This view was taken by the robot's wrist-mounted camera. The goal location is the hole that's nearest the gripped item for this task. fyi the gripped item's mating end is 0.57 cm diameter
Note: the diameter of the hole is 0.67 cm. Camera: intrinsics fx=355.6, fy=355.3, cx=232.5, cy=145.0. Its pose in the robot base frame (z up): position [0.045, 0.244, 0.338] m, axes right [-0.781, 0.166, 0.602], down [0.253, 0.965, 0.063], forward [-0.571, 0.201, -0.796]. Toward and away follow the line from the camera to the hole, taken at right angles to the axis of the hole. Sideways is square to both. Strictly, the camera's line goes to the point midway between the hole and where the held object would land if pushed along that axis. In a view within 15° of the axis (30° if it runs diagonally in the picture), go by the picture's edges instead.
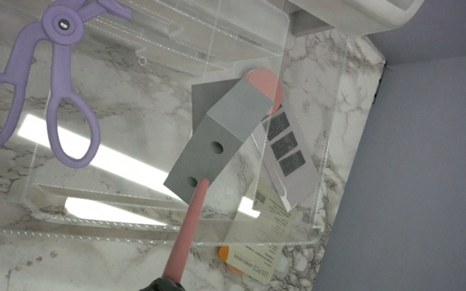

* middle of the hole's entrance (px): (216, 147)
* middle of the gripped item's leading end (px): (204, 180)
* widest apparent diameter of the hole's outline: 15 px
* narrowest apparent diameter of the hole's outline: 11 px
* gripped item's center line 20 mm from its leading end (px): (192, 215)
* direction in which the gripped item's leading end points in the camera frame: [0.18, -0.63, 0.76]
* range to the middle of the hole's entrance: 16.1 cm
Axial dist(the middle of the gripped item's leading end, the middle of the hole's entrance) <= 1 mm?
no
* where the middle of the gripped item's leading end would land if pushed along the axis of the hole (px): (217, 164)
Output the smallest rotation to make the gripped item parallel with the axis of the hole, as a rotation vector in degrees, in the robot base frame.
[0, 12, -10]
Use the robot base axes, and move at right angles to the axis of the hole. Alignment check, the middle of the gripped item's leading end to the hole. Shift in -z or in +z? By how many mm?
3.8 mm +z
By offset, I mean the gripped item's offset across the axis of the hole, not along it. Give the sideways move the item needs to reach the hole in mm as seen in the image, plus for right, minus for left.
-5.2 mm
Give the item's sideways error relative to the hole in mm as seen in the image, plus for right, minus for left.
+5.2 mm
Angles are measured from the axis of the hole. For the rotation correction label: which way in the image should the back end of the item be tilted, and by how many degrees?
Left, 15°
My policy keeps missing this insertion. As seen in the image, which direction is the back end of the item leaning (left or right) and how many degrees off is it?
Right, 15 degrees
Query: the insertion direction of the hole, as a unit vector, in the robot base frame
[-0.88, -0.28, -0.38]
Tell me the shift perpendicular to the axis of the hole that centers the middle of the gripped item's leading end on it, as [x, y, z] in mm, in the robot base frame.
[1.2, -8.7, 3.8]
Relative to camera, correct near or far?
Near
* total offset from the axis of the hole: 9.6 mm
